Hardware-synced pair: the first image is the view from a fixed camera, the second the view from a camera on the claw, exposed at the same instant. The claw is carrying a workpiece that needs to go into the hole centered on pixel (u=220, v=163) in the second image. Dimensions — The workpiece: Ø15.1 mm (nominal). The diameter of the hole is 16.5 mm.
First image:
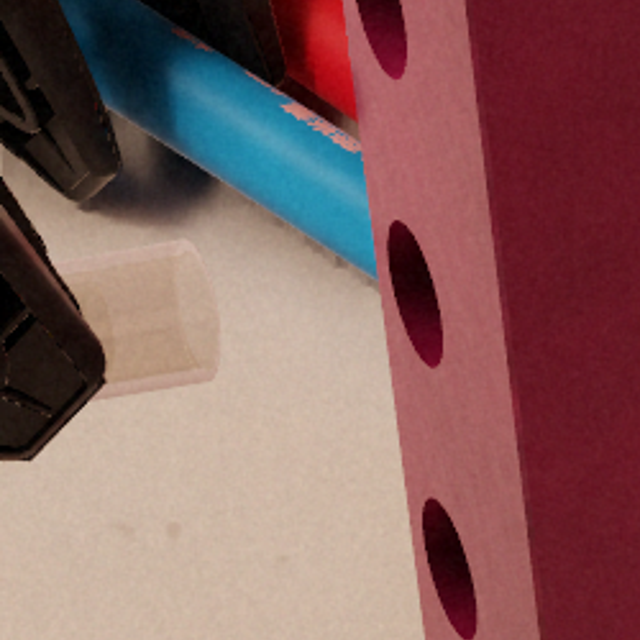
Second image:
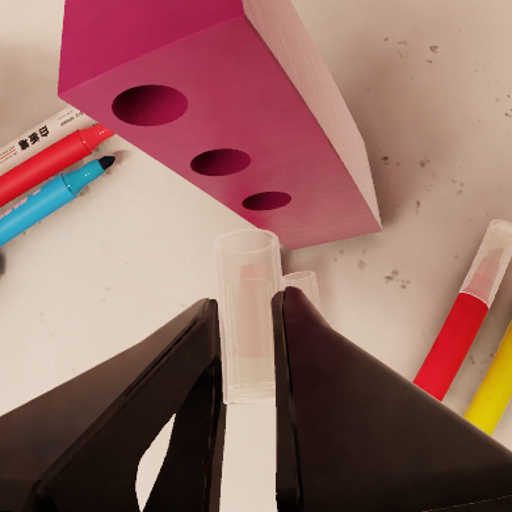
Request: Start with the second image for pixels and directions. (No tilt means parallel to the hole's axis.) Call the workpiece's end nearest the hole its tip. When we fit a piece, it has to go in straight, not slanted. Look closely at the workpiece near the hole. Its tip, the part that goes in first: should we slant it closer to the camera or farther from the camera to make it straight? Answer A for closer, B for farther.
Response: A
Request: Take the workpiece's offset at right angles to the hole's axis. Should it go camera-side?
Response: No.
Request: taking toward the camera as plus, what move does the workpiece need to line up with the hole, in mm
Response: -11 mm
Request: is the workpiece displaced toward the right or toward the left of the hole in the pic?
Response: toward the right
